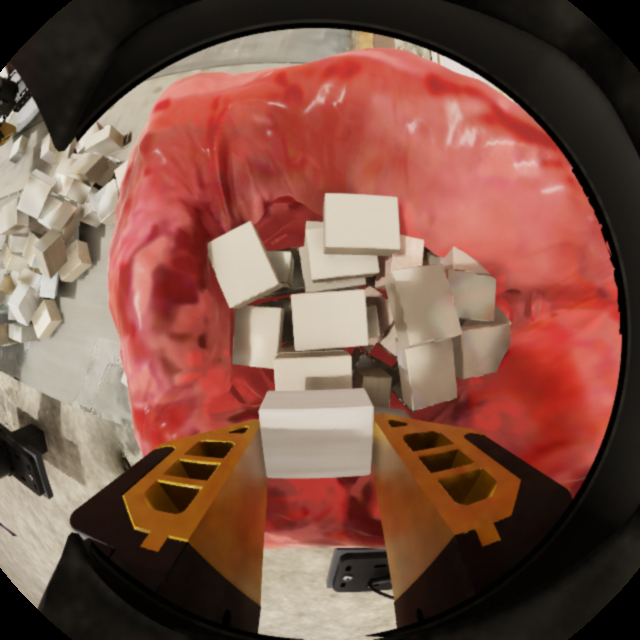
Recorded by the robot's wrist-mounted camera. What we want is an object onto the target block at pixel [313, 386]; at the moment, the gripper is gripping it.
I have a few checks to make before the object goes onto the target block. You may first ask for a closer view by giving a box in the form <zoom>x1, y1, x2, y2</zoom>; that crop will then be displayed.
<zoom>260, 310, 440, 490</zoom>
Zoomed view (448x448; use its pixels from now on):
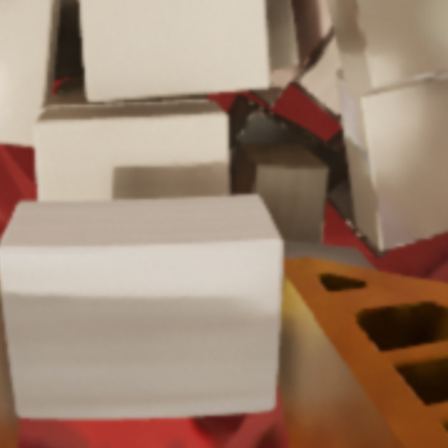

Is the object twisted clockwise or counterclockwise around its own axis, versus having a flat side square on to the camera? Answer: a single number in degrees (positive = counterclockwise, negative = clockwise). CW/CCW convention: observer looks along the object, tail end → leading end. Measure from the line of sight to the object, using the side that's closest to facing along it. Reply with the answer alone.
+1

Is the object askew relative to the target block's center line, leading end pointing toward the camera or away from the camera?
toward

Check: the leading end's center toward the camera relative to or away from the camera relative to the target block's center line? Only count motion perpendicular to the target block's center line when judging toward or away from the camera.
away

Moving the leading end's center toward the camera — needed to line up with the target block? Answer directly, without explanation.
yes
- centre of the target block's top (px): (133, 190)
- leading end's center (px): (141, 280)
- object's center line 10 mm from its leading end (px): (142, 312)
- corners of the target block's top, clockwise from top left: (31, 120), (229, 112), (232, 254), (41, 262)
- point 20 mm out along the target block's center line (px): (135, 224)
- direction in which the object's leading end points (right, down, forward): [-0.02, -0.10, 0.99]
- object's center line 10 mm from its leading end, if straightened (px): (143, 308)
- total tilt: 4 deg
